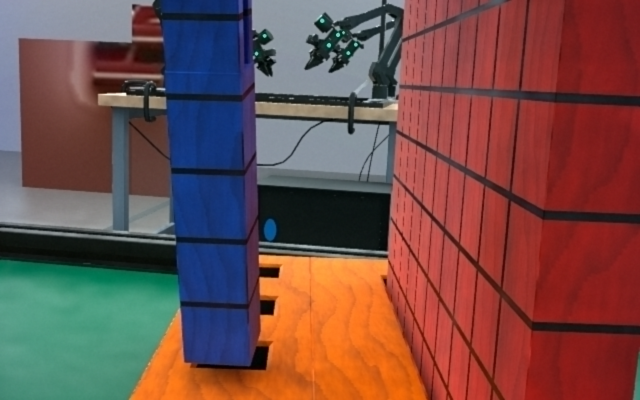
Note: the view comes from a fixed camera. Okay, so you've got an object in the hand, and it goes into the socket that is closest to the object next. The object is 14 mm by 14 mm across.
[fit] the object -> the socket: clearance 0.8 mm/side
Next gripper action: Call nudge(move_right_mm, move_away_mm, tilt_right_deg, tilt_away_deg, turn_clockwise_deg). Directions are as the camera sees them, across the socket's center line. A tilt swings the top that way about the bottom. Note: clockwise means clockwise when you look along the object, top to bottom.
nudge(2.3, 8.6, 3, 10, -5)
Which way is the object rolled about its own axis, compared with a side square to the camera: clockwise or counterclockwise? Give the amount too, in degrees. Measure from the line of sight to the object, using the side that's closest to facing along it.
13 degrees clockwise
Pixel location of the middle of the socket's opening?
(234, 353)
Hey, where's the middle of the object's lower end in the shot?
(223, 347)
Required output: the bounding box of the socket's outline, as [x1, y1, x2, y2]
[192, 339, 271, 369]
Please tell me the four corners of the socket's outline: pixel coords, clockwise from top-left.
(203, 339), (271, 341), (267, 369), (192, 366)
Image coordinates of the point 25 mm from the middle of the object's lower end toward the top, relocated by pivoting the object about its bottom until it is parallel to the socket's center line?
(226, 234)
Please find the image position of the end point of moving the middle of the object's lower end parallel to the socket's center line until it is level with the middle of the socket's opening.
(223, 369)
